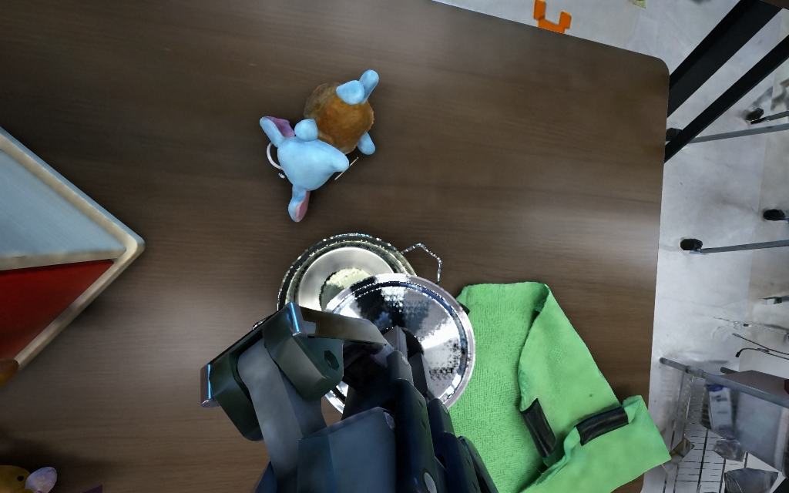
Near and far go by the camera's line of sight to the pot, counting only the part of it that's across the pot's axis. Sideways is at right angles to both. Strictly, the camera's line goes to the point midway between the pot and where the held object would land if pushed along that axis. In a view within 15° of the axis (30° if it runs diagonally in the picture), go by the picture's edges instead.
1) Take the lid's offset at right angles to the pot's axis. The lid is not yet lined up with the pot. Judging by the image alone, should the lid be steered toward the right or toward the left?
Toward the left
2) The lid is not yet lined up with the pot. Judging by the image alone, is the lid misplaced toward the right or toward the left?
Toward the right
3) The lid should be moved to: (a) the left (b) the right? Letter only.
a
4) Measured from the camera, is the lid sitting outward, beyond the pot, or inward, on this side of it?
Outward
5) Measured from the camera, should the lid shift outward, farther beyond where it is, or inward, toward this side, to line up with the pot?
Inward
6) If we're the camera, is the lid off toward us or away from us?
away from us
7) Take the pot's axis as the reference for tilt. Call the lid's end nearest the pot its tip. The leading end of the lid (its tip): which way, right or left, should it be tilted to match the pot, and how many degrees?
Left, 13°
